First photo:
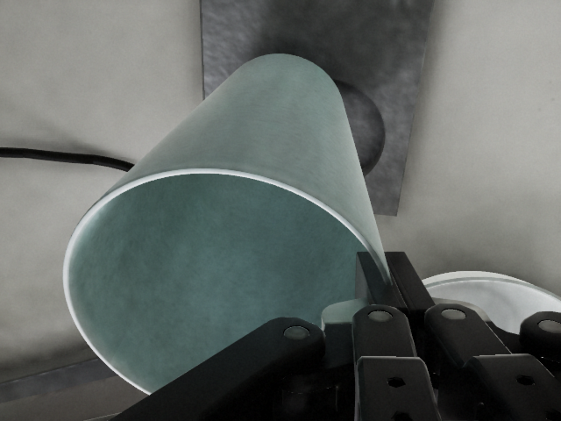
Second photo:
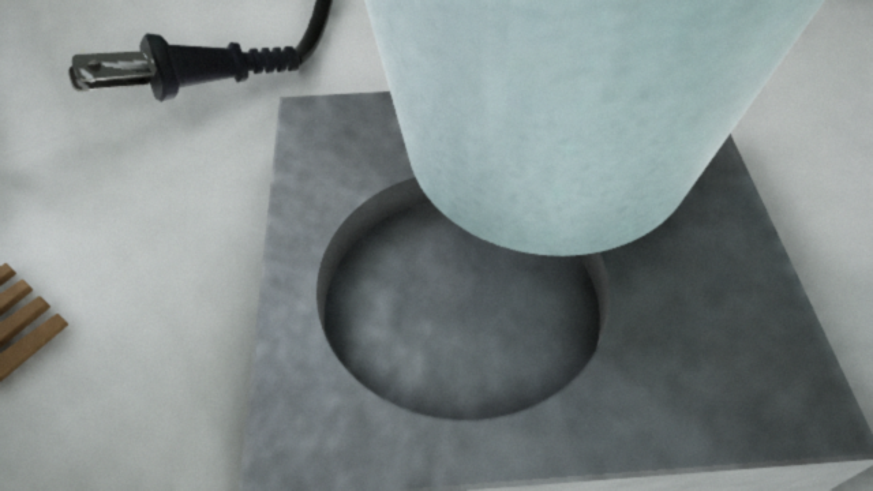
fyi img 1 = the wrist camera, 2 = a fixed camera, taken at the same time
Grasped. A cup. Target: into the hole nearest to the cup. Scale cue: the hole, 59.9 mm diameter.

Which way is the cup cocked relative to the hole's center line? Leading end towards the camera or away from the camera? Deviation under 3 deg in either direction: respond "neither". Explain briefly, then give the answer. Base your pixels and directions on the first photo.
Leading end at (281, 113)
50 mm back along its center line: (266, 167)
If it were straight, that would be at (265, 166)
The difference has a component of 1.4 px away from the camera
At about 2.31 px/mm, that's 1.4 / 2.31 = 0.6 mm
Its back end leans asin(0.6 / 50) = 1° that way, so its leading end points towards the camera
=> neither
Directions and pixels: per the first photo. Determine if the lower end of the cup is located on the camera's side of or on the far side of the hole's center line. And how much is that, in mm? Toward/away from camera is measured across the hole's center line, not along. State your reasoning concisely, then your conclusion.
The first photo: leading end at (281, 113), hole at (323, 137)
The second photo: leading end at (547, 145), hole at (462, 279)
Let g be the gap along the axis, d the offset away from the first photo's camera, and s the offset to the right in the first photo
s ≈ -21.2 mm
In the first photo it looks -8.0 mm out along the axis: 0.43 g + 0.9 d + 0.08 s = -8.0
In the second photo it looks 27.5 mm out along the axis: 0.54 g + 0.01 d - 0.84 s = 27.5
Solving: g = 18.2 mm, d = -15.7 mm
=> Camera's side, 15.7 mm
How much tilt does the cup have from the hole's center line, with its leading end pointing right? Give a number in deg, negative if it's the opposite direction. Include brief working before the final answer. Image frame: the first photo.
Leading end at (281, 113)
50 mm back along its center line: (266, 167)
If it were straight, that would be at (265, 166)
The difference has a component of 1.3 px right
At about 2.65 px/mm, that's 1.3 / 2.65 = 0.5 mm
Its back end leans asin(0.5 / 50) = 1° that way, so its leading end points left
=> -1
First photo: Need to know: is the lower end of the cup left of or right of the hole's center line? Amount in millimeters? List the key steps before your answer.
Leading end at (281, 113), hole at (323, 137)
Gap along the axis ≈ 18.1 mm
Pushed straight in, it lands at (286, 98)
Its miss has a component of 44.1 px left
Scale that way ≈ 2.08 px/mm
Offset = 44.1 / 2.08 = 21.2 mm
=> Left, 21.2 mm
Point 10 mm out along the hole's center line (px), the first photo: (321, 146)
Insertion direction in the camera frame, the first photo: [0.12, -0.54, 0.83]
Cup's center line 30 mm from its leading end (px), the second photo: (568, 17)
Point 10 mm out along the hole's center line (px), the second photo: (463, 251)
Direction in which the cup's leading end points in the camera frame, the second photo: [0.02, 0.58, 0.82]
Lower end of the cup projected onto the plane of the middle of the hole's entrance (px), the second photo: (537, 203)
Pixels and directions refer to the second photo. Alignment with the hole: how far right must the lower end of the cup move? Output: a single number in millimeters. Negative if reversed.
-14.0
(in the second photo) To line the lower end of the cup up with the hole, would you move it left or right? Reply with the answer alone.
Left
